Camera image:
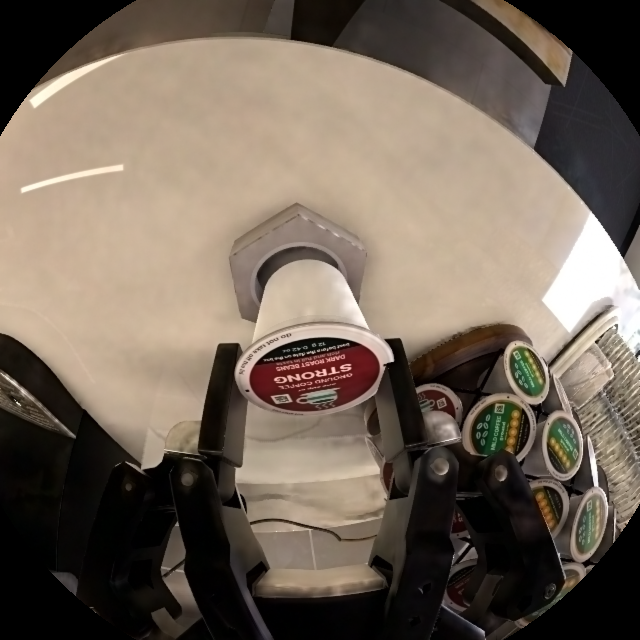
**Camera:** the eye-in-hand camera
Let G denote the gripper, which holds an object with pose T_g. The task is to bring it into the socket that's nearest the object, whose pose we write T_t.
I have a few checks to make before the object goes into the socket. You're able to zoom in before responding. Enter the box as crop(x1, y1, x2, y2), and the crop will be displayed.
crop(200, 210, 430, 440)
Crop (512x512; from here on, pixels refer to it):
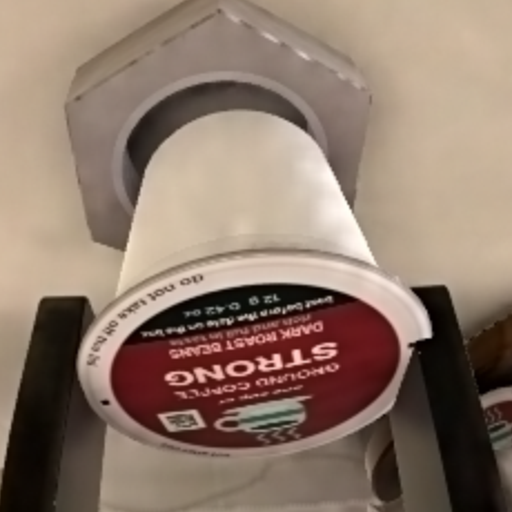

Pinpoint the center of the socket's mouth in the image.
(221, 171)

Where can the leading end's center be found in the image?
(235, 187)

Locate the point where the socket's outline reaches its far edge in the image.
(231, 244)

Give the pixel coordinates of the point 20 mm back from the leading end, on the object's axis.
(244, 260)

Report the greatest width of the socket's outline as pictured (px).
198

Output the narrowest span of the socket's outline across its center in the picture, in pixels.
163

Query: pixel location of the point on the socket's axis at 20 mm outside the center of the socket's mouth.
(229, 238)

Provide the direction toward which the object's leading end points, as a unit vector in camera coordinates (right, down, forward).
[-0.11, -0.68, 0.72]

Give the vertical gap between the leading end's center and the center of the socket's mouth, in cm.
0.3

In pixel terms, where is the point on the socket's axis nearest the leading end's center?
(222, 181)

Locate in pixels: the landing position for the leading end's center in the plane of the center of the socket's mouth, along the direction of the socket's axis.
(234, 177)

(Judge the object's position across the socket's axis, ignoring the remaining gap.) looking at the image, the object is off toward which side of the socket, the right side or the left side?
the right side

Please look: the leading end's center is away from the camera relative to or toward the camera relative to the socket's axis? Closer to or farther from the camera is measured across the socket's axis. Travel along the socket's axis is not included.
Away

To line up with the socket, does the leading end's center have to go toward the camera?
Yes

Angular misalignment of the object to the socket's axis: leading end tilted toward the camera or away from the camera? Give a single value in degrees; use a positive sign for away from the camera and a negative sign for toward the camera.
-1
